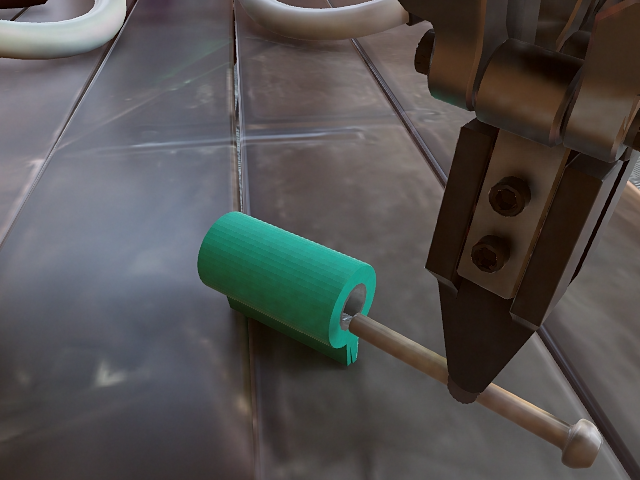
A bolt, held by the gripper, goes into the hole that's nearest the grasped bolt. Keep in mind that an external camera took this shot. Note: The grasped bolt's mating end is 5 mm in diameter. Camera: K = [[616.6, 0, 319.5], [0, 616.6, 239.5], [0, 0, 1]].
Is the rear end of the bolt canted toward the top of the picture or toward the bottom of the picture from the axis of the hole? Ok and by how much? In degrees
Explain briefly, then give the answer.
Leading end at [353, 321]
50 mm back along its center line: [574, 441]
If it were straight, that would be at [580, 426]
The difference has a component of 16.3 px toward the bottom of the picture
At about 5.37 px/mm, that's 16.3 / 5.37 = 3.0 mm
Its rear end leans asin(3.0 / 50) = 3° that way, so its leading end points toward the top of the picture
Final answer: 3° down
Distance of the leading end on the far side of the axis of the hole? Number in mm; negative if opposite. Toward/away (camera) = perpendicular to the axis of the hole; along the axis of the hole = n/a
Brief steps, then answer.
Leading end at [353, 321], hole at [353, 306]
Gap along the axis ≈ 3.8 mm
Pushed straight in, it lands at [339, 315]
Its miss has a component of 9.2 px nearer to the camera
Scale that way ≈ 1.66 px/mm
Offset = 9.2 / 1.66 = 5.5 mm
Final answer: -5.5
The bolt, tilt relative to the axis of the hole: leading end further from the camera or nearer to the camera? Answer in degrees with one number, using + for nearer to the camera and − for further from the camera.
1
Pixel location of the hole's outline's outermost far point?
[360, 310]
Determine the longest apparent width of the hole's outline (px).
41
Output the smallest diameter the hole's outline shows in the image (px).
16
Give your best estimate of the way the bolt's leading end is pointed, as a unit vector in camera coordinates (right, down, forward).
[-0.81, -0.39, 0.45]
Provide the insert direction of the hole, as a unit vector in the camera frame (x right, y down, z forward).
[-0.82, -0.33, 0.46]
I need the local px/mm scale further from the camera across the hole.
1.6
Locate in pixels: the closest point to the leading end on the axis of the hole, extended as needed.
[367, 313]
